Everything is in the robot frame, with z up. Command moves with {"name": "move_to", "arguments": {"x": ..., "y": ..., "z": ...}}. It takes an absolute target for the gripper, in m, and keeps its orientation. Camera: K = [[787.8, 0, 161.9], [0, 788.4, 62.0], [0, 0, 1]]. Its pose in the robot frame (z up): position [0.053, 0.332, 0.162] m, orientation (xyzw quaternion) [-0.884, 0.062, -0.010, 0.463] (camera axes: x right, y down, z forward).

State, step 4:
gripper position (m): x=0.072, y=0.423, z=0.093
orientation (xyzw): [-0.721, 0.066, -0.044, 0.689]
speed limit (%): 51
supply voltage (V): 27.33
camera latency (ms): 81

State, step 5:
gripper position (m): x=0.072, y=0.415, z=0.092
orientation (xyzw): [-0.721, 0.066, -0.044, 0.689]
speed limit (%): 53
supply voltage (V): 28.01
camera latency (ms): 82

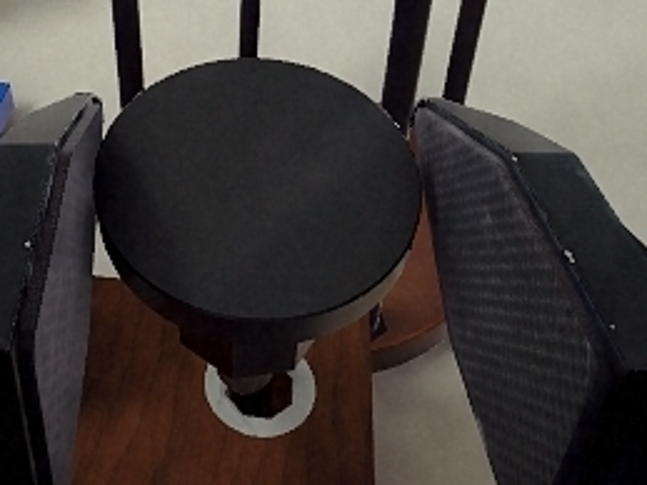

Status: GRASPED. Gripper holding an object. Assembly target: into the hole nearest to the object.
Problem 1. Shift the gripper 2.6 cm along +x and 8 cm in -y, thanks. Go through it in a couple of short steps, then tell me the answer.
Now at x=0.072, y=0.415, z=0.092
Move by x=0.026, y=-0.080, z=0.000
x: 0.072 + 0.026 = 0.098
y: 0.415 - 0.080 = 0.335
z: 0.092 + 0.000 = 0.092
Answer: {"name": "move_to", "arguments": {"x": 0.098, "y": 0.335, "z": 0.092}}
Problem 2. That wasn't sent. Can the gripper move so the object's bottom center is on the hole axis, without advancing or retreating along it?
{"name": "move_to", "arguments": {"x": 0.076, "y": 0.417, "z": 0.092}}
